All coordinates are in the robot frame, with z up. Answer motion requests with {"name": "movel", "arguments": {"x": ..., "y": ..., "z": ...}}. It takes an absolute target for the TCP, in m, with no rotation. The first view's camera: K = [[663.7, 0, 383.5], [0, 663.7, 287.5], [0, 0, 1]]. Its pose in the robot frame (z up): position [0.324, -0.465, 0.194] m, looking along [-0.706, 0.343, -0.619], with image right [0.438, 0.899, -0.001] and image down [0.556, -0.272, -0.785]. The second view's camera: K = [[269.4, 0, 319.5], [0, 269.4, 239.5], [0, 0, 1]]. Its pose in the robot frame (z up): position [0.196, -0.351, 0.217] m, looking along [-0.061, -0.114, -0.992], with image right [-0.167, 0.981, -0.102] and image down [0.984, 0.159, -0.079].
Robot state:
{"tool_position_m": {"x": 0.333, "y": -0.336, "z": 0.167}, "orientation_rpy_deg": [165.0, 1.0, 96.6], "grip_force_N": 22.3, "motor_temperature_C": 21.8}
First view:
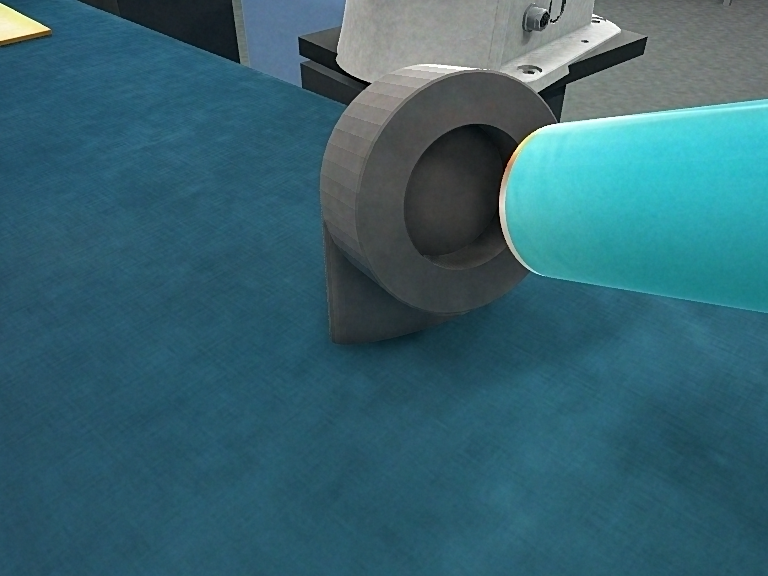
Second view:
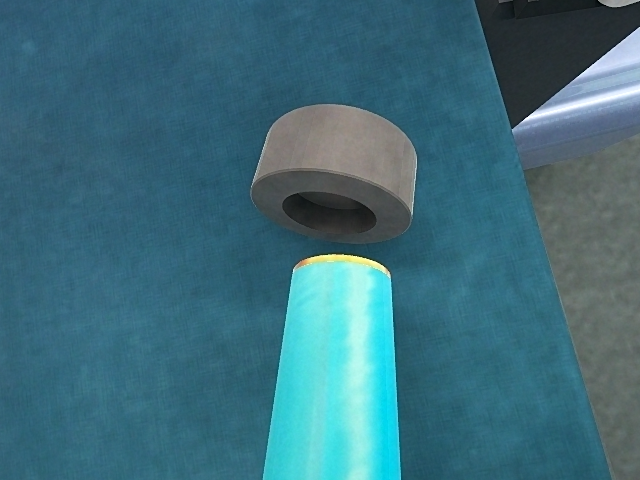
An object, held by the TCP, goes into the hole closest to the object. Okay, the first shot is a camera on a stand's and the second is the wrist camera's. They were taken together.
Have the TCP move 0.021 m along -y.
{"name": "movel", "arguments": {"x": 0.333, "y": -0.357, "z": 0.167}}
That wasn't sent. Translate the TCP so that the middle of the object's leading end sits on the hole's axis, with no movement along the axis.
{"name": "movel", "arguments": {"x": 0.334, "y": -0.347, "z": 0.164}}
